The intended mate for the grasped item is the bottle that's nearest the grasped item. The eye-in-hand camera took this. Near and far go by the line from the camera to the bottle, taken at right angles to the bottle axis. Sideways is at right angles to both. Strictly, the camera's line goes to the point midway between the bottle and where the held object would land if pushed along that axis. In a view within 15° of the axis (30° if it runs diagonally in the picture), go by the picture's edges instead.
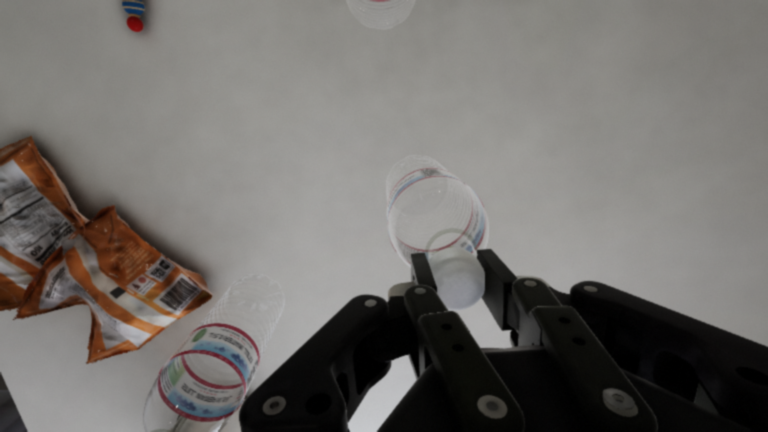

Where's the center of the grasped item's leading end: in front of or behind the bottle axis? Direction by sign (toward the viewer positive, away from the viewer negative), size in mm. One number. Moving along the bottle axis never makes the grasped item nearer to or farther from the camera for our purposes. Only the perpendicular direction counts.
-4.0
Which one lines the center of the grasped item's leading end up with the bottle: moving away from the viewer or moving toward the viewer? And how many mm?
toward, 4.0 mm
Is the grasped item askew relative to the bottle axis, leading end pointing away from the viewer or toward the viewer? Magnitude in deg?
away, 2 degrees
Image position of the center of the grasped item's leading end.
(452, 274)
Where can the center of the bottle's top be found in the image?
(455, 262)
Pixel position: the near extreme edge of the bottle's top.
(446, 243)
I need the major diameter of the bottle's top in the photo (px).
46 px
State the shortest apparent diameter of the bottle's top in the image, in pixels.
41 px
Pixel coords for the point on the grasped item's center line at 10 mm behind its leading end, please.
(456, 283)
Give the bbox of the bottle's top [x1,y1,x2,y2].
[432, 241, 478, 282]
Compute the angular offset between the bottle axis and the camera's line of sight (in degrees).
28 degrees
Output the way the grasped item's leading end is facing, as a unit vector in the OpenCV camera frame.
[-0.01, -0.26, 0.97]
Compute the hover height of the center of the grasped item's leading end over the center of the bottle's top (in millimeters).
2.2 mm
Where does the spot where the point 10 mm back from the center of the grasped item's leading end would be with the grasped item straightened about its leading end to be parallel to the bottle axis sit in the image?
(456, 284)
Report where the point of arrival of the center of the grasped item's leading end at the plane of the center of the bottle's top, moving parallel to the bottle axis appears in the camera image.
(451, 272)
